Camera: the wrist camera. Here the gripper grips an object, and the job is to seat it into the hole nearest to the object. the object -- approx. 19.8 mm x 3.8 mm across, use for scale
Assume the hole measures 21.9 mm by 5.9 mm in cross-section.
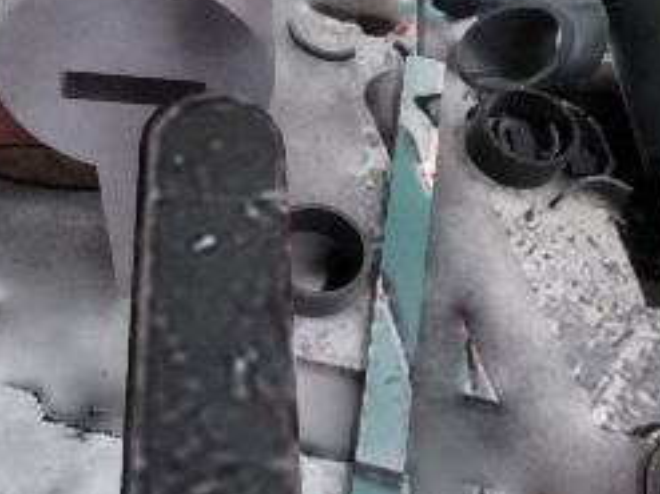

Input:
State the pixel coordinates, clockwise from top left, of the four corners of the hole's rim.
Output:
(57,69), (210,82), (206,109), (61,98)
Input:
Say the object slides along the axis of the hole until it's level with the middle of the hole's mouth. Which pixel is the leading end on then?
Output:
(212,75)
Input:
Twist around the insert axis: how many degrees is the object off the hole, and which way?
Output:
3°, counterclockwise
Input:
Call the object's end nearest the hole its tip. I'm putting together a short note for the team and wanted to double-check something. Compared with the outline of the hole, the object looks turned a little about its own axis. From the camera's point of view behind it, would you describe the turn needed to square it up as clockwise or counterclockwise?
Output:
Clockwise
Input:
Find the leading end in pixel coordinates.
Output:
(212,97)
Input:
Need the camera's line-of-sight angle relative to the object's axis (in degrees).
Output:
47°
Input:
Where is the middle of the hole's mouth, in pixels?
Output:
(134,90)
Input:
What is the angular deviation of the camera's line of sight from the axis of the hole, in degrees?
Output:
49°
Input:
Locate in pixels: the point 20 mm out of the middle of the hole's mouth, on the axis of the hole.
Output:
(127,205)
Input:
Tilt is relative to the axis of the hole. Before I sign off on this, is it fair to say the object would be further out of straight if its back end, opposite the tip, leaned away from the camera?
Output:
No
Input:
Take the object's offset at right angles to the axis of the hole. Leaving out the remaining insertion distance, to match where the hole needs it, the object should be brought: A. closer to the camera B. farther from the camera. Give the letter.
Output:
B
